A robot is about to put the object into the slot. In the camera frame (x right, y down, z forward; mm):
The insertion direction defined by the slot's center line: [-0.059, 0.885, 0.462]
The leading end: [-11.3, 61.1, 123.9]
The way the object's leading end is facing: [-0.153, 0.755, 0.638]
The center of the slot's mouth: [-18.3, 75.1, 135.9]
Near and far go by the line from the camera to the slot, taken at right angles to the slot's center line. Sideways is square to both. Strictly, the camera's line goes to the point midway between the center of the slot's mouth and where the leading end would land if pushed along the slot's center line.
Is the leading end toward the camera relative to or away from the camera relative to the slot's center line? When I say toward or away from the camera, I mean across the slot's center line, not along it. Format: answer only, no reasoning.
toward

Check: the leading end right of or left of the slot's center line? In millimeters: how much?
right, 5.5 mm

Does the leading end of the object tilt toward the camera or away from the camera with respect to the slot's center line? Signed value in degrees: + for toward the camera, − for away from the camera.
-13

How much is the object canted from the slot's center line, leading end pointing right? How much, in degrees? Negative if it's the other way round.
-4
